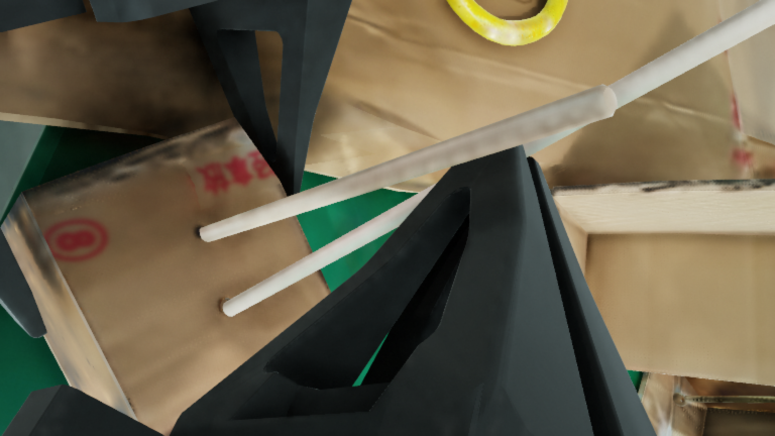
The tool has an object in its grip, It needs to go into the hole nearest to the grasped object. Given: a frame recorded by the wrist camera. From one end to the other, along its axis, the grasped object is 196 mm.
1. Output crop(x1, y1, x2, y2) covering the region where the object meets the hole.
crop(180, 250, 300, 370)
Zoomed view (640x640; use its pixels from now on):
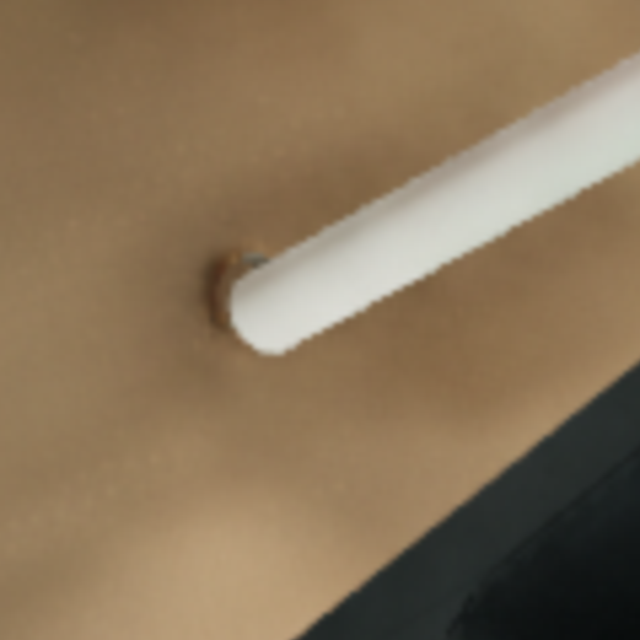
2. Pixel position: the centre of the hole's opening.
(254, 294)
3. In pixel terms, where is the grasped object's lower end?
(258, 316)
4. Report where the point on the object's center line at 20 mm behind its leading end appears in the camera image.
(482, 192)
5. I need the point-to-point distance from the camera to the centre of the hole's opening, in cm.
19.7 cm
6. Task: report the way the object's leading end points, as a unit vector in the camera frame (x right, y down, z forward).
[-0.72, 0.40, 0.56]
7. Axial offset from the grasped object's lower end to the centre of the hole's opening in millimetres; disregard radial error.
4 mm
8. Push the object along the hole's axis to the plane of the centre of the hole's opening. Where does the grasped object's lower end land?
(228, 318)
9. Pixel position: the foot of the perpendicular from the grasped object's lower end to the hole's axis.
(285, 291)
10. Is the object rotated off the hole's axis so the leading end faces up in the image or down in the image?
down
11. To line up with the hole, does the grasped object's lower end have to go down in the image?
no
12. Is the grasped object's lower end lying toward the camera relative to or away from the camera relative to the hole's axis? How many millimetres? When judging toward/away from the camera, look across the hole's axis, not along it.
toward, 2 mm
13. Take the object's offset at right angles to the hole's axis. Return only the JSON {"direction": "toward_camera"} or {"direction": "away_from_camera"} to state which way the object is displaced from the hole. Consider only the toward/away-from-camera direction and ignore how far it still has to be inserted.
{"direction": "toward_camera"}
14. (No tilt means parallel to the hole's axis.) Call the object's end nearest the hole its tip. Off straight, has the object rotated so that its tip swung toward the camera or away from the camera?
Toward the camera
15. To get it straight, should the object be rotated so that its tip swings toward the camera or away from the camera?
Away from the camera
